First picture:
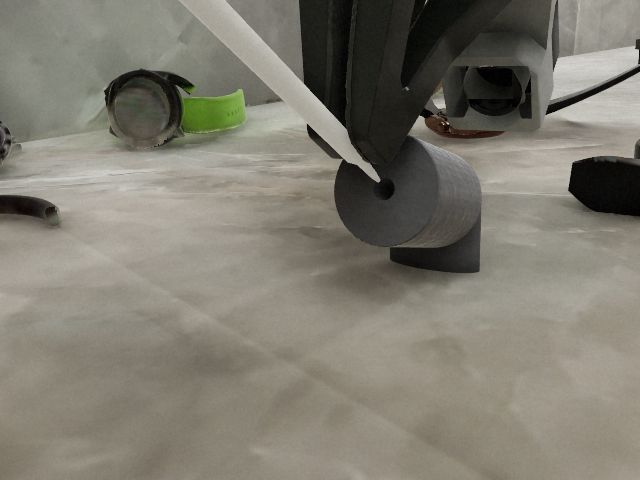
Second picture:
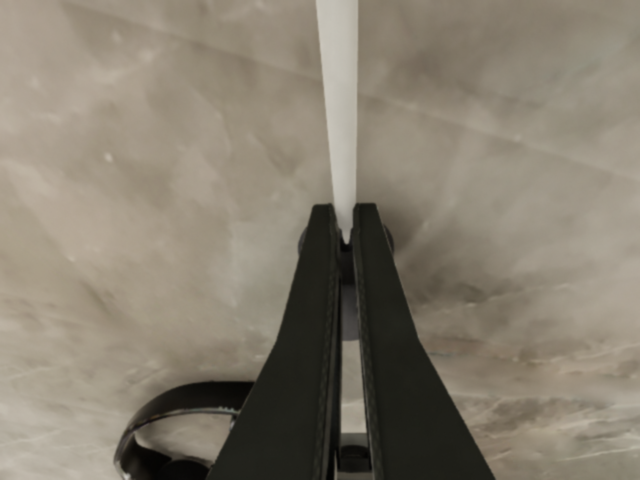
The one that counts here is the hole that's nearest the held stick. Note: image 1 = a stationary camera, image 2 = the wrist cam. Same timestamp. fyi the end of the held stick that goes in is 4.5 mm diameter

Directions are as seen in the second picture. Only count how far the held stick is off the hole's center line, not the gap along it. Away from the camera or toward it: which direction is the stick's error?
Toward the camera.

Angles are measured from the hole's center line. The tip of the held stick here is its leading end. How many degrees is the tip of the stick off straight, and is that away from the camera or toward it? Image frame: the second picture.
16°, away from the camera

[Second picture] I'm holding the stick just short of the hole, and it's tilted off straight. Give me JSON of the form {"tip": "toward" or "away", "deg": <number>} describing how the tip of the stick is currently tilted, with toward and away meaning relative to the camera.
{"tip": "away", "deg": 16}

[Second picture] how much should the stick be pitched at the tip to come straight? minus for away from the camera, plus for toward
+16°
